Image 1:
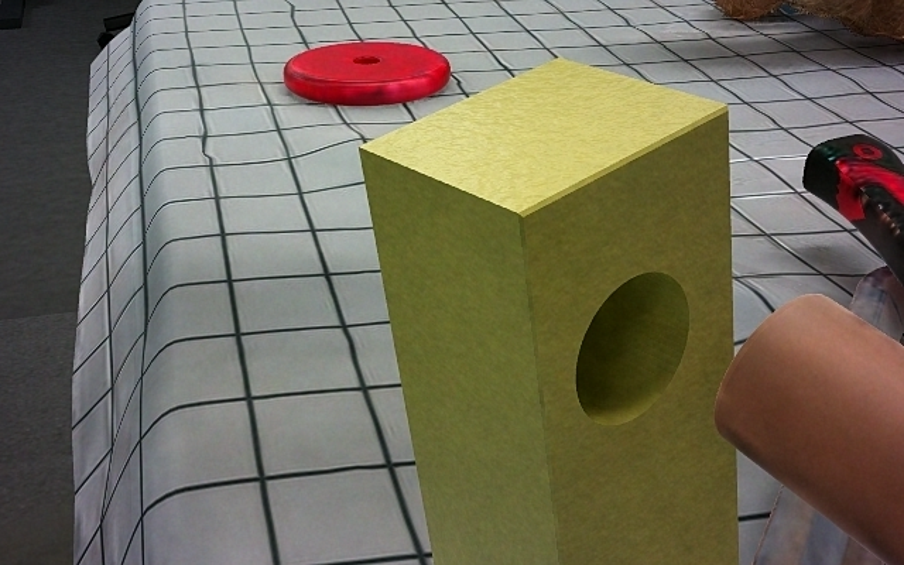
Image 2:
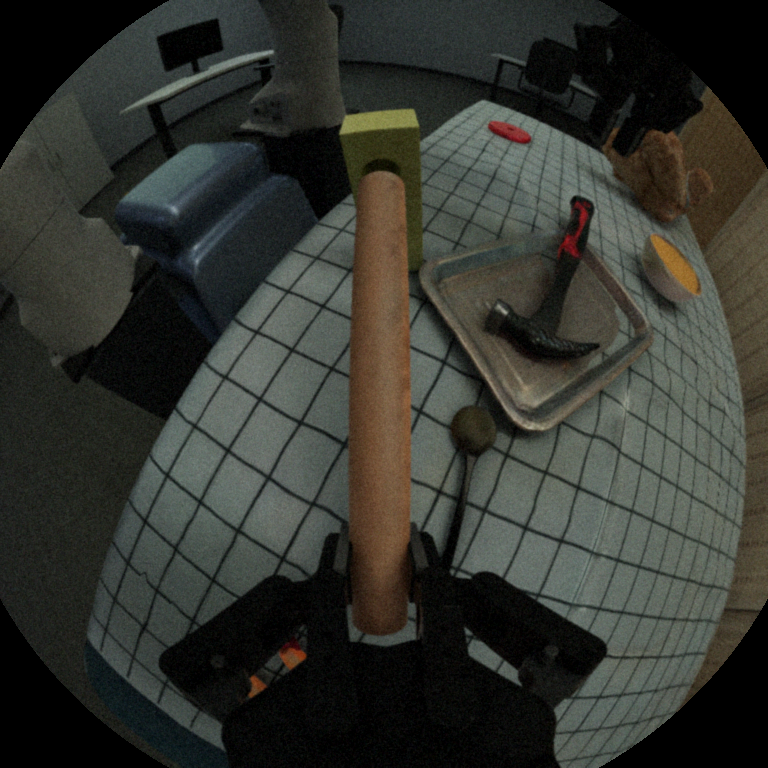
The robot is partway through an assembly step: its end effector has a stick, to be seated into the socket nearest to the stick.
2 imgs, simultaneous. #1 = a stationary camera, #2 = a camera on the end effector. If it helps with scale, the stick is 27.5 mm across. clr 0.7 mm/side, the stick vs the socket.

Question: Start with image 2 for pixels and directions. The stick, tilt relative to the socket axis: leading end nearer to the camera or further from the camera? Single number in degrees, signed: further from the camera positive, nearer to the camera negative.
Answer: -13
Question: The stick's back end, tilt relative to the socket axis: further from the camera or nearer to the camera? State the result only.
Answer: further
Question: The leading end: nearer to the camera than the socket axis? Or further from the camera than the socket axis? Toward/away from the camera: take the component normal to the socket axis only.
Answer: nearer
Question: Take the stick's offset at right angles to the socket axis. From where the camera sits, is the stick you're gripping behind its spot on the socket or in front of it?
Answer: In front
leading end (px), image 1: [770, 364]
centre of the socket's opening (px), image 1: [634, 349]
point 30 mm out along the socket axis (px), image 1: [771, 415]
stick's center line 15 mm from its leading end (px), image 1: [846, 418]
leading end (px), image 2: [381, 186]
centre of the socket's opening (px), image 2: [381, 176]
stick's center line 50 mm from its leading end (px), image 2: [380, 251]
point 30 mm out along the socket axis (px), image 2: [381, 198]
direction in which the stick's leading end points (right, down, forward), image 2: [0.00, -0.99, 0.15]
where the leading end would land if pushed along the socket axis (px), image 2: [381, 165]
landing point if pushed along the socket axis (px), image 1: [635, 304]
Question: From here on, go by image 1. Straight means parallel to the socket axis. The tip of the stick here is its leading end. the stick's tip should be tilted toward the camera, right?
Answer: no
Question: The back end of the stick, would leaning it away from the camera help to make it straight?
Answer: No
